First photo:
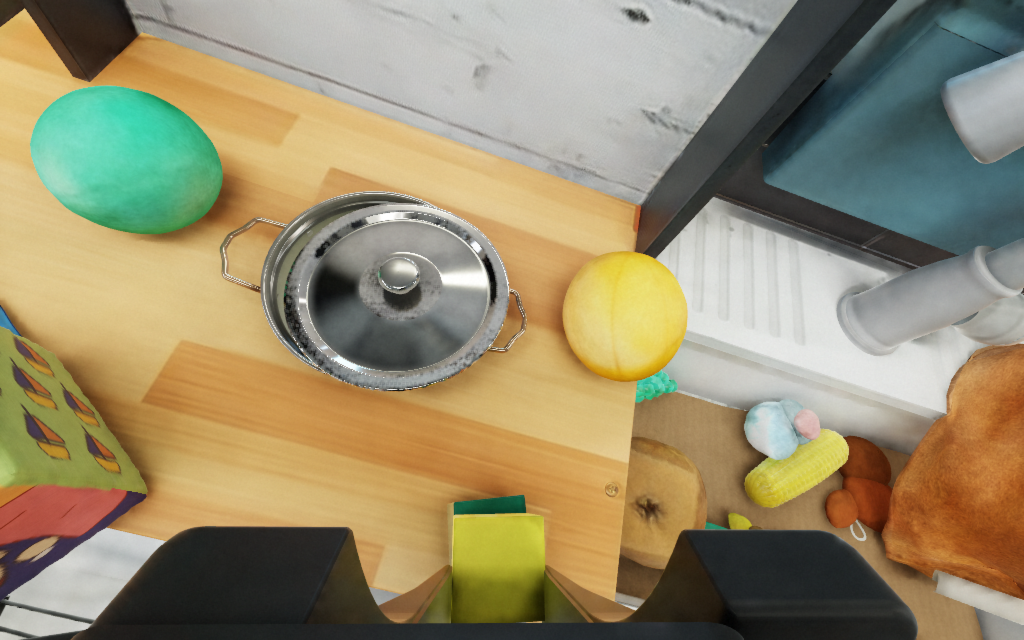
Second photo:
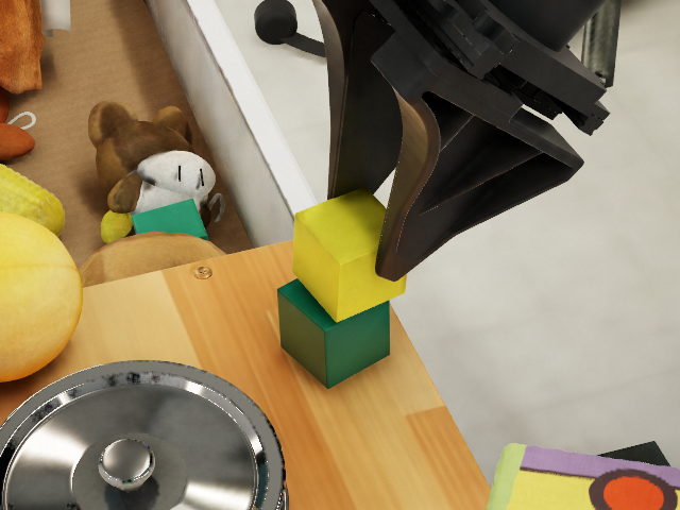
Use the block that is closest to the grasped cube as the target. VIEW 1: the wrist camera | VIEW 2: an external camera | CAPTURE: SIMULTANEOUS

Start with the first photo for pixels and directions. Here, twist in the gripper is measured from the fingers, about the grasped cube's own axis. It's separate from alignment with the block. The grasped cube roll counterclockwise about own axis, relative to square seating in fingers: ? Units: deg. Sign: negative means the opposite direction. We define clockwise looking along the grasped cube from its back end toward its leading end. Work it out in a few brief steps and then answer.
Across its leading end, its midline runs from [451, 558] to [530, 555]
Square in the fingers, that would run from [451, 557] to [530, 556]
So it's rolled about 1° counterclockwise
So: 1

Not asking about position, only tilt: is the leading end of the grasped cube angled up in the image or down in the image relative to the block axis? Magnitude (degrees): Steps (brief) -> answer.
Leading end at [491, 556]
20 mm back along its center line: [497, 564]
If it were straight, that would be at [502, 562]
The difference has a component of 2.2 px down in the image
At about 3.43 px/mm, that's 2.2 / 3.43 = 0.6 mm
Its back end leans asin(0.6 / 20) = 2° that way, so its leading end points up in the image
So: 2° up

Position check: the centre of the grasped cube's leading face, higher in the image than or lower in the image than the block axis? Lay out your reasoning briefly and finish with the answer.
Leading end at [491, 556], block at [493, 538]
Gap along the axis ≈ 2.0 mm
Pushed straight on, it lands at [490, 556]
Its miss has a component of 17.9 px down in the image
Scale that way ≈ 2.95 px/mm
Offset = 17.9 / 2.95 = 6.1 mm
So: Lower

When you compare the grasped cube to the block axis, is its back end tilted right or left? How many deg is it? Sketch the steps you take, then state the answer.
Leading end at [491, 556]
20 mm back along its center line: [497, 564]
If it were straight, that would be at [502, 562]
The difference has a component of 4.9 px left
At about 2.94 px/mm, that's 4.9 / 2.94 = 1.7 mm
Its back end leans asin(1.7 / 20) = 5° that way, so its leading end points right
So: 5° left

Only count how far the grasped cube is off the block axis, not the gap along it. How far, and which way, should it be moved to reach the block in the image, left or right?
0.9 mm right

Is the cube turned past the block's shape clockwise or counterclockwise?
clockwise

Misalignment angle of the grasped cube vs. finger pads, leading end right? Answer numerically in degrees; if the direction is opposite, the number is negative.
-5
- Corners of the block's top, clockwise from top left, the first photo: [453, 501], [525, 494], [533, 576], [456, 587]
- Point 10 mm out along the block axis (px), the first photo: [498, 539]
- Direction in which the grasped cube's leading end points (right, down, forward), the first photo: [-0.14, 0.38, 0.92]
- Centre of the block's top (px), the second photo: [332, 291]
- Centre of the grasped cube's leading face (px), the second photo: [348, 282]
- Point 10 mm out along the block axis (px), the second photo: [332, 270]
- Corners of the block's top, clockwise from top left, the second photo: [275, 287], [341, 254], [390, 296], [324, 331]
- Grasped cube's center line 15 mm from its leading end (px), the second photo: [350, 252]
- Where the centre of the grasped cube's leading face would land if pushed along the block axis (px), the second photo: [348, 287]
